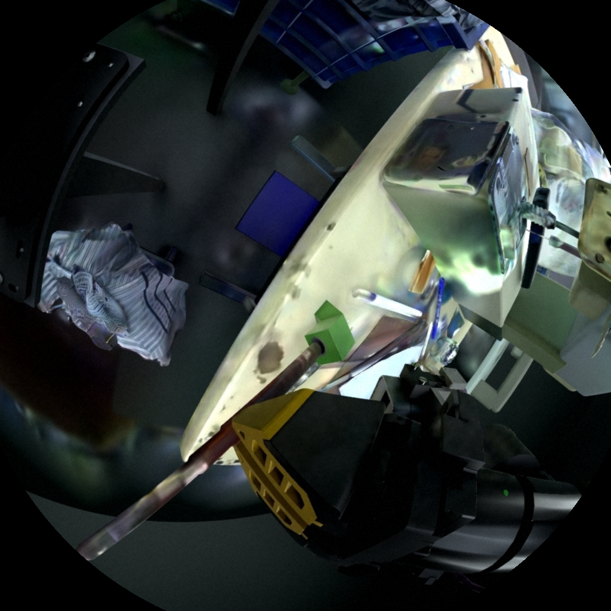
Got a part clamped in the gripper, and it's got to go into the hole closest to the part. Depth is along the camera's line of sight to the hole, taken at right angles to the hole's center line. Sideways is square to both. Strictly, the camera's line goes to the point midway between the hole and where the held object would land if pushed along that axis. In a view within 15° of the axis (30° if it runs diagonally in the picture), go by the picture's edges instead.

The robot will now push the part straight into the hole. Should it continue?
Not yet. Swing the part's rear end 6° further from the camera, pivoting on its leading end. Then push it straight in.

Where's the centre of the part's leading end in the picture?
[317, 347]

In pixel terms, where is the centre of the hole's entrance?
[318, 346]

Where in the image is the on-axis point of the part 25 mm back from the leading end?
[305, 360]

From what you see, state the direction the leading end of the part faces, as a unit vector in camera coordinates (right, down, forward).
[0.43, -0.24, 0.87]

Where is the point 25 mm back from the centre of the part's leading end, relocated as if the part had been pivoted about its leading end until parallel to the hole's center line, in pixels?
[304, 362]

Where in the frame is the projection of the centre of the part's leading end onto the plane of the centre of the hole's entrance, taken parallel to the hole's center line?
[319, 346]

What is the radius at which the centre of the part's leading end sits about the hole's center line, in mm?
0.2
